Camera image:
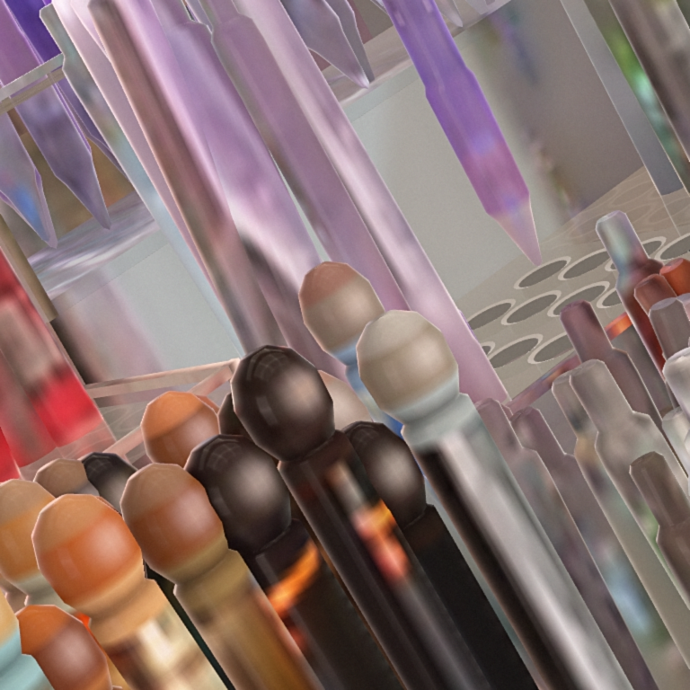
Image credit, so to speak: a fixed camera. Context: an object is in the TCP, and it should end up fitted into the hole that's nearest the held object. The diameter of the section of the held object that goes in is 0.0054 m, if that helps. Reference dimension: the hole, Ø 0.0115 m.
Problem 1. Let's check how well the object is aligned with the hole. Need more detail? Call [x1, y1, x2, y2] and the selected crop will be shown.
[430, 170, 600, 340]
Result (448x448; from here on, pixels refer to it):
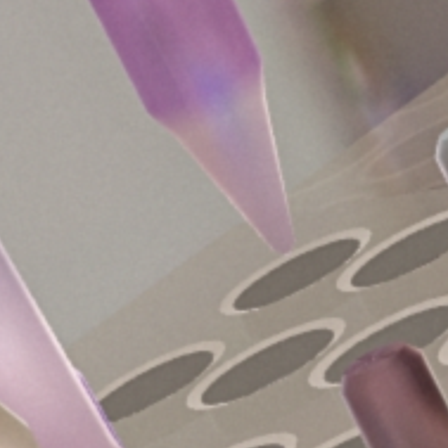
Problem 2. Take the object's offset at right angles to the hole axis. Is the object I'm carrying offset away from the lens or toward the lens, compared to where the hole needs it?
It's offset away from the lens.
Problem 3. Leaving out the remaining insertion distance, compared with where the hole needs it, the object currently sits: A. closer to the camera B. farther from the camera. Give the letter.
B
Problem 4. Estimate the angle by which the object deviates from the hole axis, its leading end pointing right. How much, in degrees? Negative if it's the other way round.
-1
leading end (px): (289, 256)
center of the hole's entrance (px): (295, 271)
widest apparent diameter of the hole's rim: 143 px
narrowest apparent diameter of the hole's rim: 33 px
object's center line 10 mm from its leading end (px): (236, 149)
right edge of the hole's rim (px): (358, 237)
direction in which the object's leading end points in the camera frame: [0.45, 0.86, 0.23]
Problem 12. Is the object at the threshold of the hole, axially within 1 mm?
yes
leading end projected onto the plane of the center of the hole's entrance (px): (293, 263)
